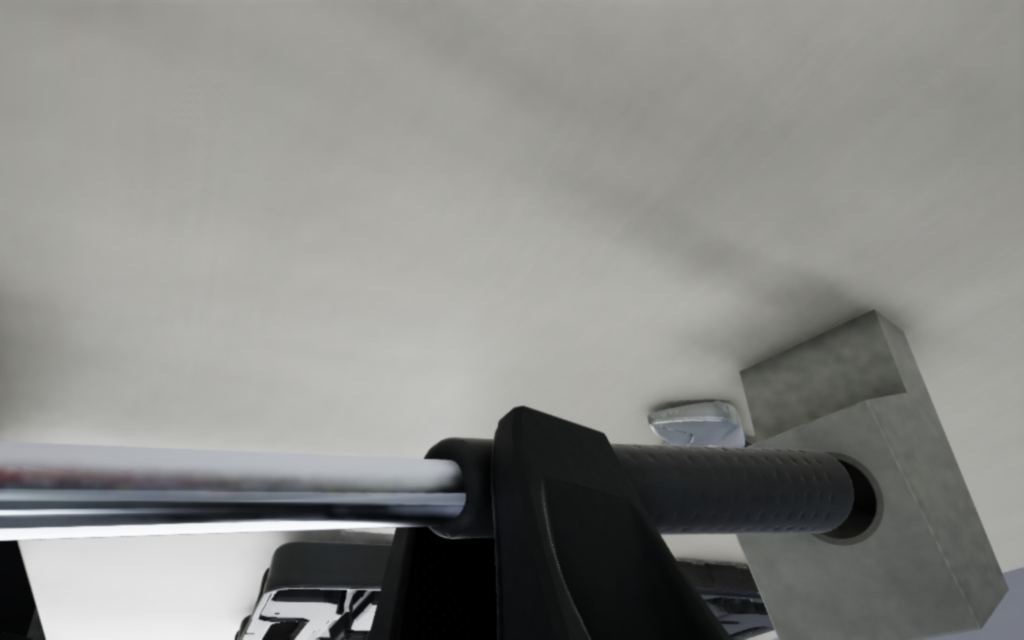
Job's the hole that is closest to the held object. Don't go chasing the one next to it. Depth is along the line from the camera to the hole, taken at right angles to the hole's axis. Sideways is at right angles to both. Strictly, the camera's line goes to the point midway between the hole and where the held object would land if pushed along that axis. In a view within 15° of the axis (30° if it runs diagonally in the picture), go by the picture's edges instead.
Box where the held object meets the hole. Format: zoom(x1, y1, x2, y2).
zoom(590, 250, 940, 600)
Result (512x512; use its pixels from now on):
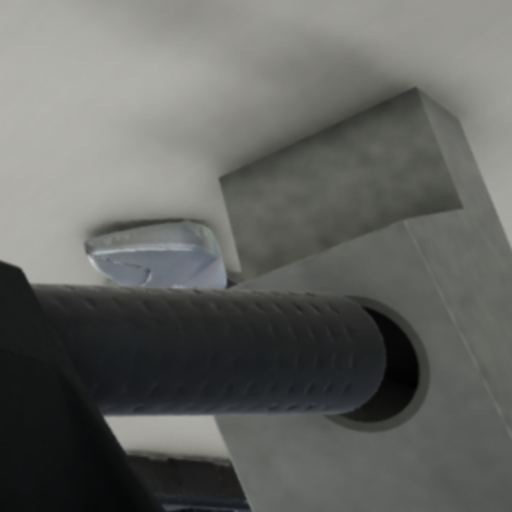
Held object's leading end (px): (329, 352)
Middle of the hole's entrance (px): (357, 363)
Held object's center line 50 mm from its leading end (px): (186, 350)
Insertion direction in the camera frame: [0.68, 0.02, 0.74]
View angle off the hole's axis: 22°
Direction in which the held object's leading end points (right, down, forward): [0.73, 0.16, 0.66]
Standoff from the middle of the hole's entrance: 17.2 mm
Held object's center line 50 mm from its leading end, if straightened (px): (211, 400)
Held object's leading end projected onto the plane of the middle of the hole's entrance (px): (361, 339)

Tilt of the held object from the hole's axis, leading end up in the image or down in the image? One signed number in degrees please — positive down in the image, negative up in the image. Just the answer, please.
10

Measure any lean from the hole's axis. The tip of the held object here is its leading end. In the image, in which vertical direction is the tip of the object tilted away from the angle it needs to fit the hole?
Down

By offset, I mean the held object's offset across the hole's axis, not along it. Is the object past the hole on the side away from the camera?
No

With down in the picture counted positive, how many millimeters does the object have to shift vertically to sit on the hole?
3.8 mm

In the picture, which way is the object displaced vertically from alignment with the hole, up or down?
Up
